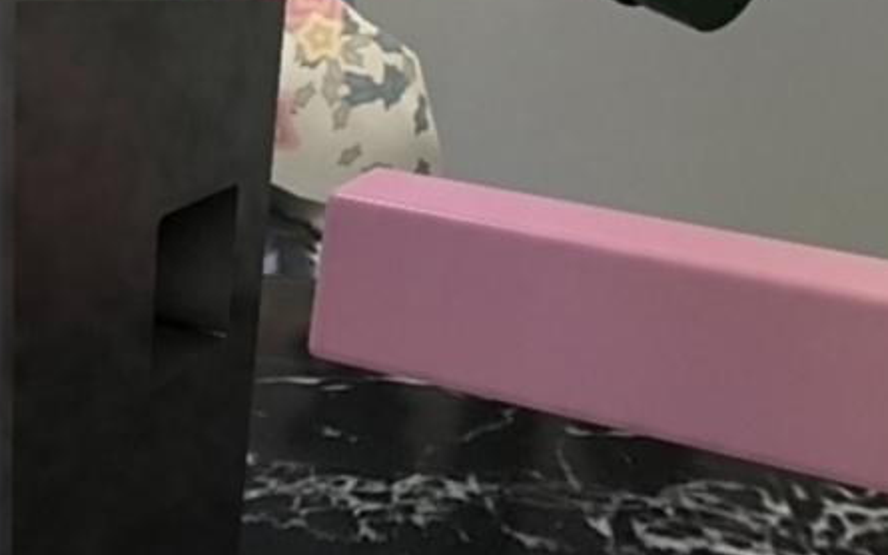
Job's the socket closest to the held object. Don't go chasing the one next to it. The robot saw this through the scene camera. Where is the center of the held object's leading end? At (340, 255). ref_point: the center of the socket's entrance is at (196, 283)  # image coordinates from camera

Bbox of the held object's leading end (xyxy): [304, 164, 373, 357]
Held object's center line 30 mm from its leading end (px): (733, 337)
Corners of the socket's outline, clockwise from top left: (158, 217), (239, 182), (227, 335), (149, 397)
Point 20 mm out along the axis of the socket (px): (426, 333)
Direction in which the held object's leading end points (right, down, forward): [-0.95, -0.20, 0.25]
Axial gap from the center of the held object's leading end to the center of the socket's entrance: 12.1 mm
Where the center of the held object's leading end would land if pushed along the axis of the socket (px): (203, 228)
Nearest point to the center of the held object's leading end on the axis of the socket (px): (332, 312)
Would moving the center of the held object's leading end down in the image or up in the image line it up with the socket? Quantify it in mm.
Down, 4.7 mm
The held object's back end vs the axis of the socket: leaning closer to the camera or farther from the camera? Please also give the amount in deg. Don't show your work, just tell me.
Farther, 1°
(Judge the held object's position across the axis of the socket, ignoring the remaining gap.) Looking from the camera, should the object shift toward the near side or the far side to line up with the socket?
Far side
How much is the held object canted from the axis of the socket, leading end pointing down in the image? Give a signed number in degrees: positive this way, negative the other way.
-1
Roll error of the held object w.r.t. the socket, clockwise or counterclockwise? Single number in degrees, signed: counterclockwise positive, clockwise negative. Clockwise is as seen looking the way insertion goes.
-1
